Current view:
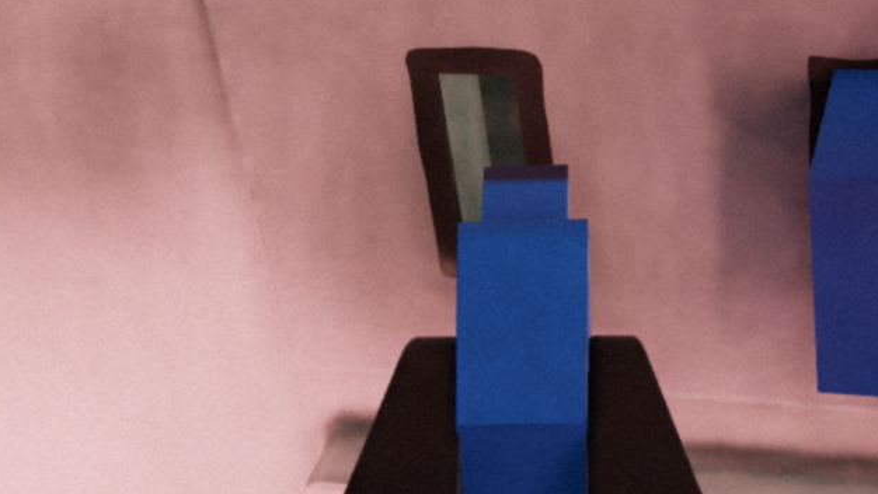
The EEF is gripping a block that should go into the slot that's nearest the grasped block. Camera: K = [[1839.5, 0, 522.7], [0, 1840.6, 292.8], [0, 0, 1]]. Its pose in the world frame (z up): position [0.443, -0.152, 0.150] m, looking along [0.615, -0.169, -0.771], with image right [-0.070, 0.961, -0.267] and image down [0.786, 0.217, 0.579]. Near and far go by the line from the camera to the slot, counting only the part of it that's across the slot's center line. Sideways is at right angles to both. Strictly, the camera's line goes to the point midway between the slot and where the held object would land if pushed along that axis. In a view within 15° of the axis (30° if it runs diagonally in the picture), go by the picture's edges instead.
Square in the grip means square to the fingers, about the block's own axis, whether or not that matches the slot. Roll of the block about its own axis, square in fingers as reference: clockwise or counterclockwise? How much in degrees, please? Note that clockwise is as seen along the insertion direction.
1° counterclockwise
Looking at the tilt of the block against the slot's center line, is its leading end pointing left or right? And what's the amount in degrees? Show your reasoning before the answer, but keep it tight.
Leading end at (531, 260)
20 mm back along its center line: (526, 421)
If it were straight, that would be at (459, 414)
The difference has a component of 62.4 px right
At about 13.68 px/mm, that's 62.4 / 13.68 = 4.6 mm
Its back end leans asin(4.6 / 20) = 13° that way, so its leading end points left
=> 13° left
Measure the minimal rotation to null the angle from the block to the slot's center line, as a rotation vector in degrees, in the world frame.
[14, 1, 0]
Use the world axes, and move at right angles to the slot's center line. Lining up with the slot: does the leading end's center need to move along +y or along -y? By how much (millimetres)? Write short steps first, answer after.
Move right ≈ -6.8 mm, along [0.31, 0.95, 0.00]
Move to the far side ≈ 5.9 mm, along [0.95, -0.31, 0.00]
y: -6.8 × 0.95 + 5.9 × -0.31 = -8.3 mm
=> 8.3 mm -y
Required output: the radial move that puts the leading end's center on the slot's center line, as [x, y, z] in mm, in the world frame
[3.6, -8.3, 0.0]
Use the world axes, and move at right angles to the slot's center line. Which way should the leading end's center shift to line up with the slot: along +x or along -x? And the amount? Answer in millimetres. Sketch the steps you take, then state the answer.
Move right ≈ -6.8 mm, along [0.31, 0.95, 0.00]
Move to the far side ≈ 5.9 mm, along [0.95, -0.31, 0.00]
x: -6.8 × 0.31 + 5.9 × 0.95 = 3.5 mm
=> 3.5 mm +x
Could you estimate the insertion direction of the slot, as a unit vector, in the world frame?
[0.00, 0.00, -1.00]
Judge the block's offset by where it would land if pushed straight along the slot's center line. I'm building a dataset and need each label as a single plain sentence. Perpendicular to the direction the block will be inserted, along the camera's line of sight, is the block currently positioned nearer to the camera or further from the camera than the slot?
It is positioned nearer to the camera.
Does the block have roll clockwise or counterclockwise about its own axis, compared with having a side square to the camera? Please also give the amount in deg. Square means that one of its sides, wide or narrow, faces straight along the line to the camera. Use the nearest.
4° counterclockwise
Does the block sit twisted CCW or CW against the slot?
It sits twisted 4° CW.
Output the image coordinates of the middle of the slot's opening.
(488, 168)
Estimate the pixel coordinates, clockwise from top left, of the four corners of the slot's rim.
(433, 72), (515, 75), (539, 259), (463, 254)
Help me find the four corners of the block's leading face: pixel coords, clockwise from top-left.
(484, 166), (568, 164), (575, 347), (497, 349)
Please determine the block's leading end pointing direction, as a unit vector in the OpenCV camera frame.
[0.02, -0.60, 0.80]
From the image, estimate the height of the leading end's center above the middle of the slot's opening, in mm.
16.6
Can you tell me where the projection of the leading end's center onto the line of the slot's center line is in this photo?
(432, 272)
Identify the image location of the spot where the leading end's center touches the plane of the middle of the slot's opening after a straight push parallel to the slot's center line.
(580, 154)
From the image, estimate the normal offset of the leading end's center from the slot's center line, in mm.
9.1
